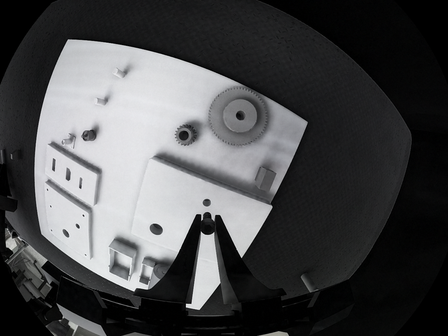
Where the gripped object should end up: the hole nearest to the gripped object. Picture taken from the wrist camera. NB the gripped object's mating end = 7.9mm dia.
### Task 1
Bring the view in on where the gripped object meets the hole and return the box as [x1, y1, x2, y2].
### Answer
[150, 160, 250, 260]
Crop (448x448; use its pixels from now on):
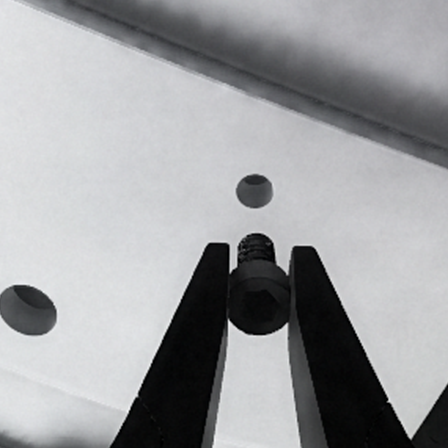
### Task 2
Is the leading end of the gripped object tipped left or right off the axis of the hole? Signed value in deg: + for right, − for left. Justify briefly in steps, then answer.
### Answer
Leading end at [255, 248]
20 mm back along its center line: [258, 287]
If it were straight, that would be at [257, 299]
The difference has a component of 1.5 px right
At about 5.29 px/mm, that's 1.5 / 5.29 = 0.3 mm
Its back end leans asin(0.3 / 20) = 1° that way, so its leading end points left
Final answer: -1
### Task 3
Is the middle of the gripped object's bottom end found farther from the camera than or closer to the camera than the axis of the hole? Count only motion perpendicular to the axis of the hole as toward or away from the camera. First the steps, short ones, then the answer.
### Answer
Leading end at [255, 248], hole at [255, 191]
Gap along the axis ≈ 24.6 mm
Pushed straight in, it lands at [255, 200]
Its miss has a component of 8.5 px farther from the camera
Scale that way ≈ 3.67 px/mm
Offset = 8.5 / 3.67 = 2.3 mm
Final answer: farther
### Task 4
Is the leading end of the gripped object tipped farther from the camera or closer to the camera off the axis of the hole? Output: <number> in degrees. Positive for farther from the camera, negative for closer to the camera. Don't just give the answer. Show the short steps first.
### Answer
Leading end at [255, 248]
20 mm back along its center line: [258, 287]
If it were straight, that would be at [257, 299]
The difference has a component of 11.0 px closer to the camera
At about 4.35 px/mm, that's 11.0 / 4.35 = 2.5 mm
Its back end leans asin(2.5 / 20) = 7° that way, so its leading end points farther from the camera
Final answer: 7
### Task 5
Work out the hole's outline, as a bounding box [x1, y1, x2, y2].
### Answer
[236, 174, 273, 208]
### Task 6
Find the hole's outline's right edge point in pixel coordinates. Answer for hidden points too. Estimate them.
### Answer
[273, 191]
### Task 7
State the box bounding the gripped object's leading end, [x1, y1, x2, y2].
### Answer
[237, 232, 274, 265]
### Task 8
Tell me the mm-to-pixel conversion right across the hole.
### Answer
4.1
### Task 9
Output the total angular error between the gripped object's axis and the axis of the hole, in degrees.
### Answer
7°
